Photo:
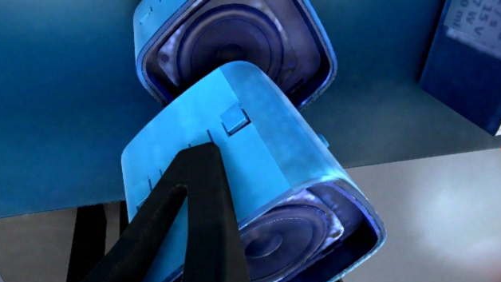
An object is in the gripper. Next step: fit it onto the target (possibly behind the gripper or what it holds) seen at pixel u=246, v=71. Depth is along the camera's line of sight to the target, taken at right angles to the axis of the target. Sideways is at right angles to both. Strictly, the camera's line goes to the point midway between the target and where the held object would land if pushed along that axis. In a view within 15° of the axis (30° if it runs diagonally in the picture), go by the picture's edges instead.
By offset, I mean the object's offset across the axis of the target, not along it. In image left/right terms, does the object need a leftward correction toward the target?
No
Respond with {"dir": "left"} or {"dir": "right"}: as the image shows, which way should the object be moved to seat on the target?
{"dir": "right"}
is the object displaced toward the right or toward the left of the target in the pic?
toward the left
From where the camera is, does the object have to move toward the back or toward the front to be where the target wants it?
front
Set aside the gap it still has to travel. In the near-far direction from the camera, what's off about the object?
It's too far from the camera.
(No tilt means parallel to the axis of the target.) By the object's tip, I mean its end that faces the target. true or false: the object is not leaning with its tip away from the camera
true
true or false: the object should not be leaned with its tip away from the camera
false
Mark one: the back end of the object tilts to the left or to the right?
right
